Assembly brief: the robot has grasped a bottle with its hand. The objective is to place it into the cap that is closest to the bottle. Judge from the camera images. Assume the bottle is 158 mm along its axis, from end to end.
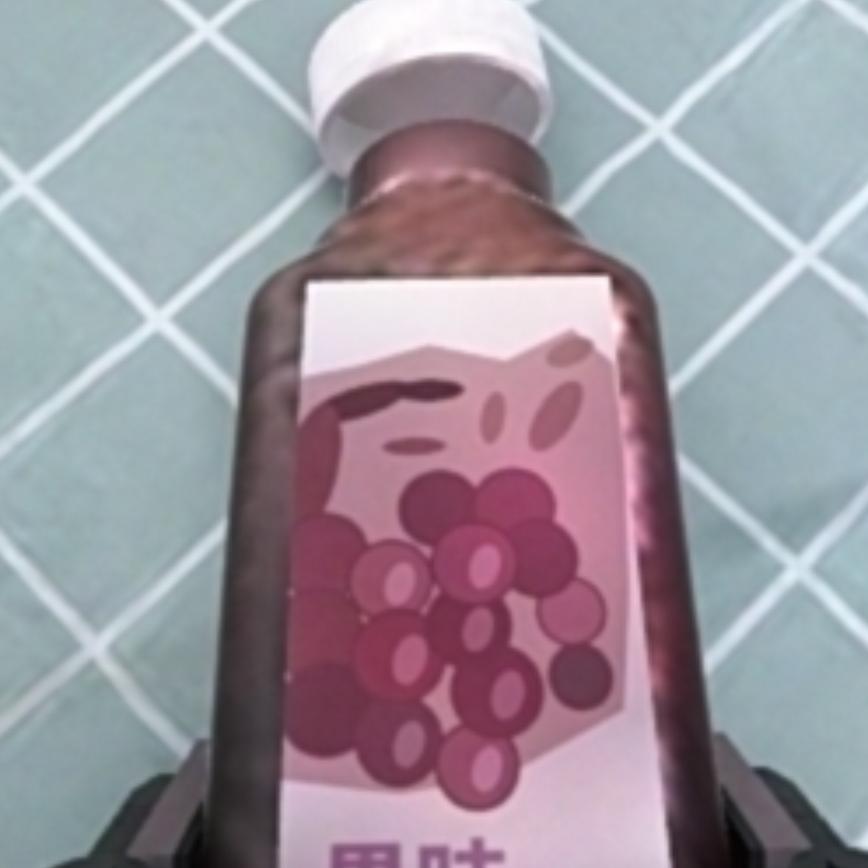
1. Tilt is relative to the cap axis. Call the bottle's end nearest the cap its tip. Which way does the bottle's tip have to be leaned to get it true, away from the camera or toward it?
Toward
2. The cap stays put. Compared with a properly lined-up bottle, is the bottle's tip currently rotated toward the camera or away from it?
The tip is rotated 14.7° away from the camera.
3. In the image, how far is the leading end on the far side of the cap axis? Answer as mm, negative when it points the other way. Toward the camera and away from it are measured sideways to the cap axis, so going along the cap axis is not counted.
+3.0
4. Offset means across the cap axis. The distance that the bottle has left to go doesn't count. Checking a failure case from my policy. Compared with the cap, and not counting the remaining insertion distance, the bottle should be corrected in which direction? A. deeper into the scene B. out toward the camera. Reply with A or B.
B
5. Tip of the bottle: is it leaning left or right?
Right.
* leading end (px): [449, 199]
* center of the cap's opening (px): [435, 130]
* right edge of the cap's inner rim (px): [541, 109]
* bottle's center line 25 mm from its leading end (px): [452, 316]
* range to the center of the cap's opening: 19.5 cm
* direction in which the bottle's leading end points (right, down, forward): [-0.02, -0.89, 0.46]
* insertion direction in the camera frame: [-0.16, -0.96, 0.23]
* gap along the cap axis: 11.6 mm
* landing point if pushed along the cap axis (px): [438, 140]
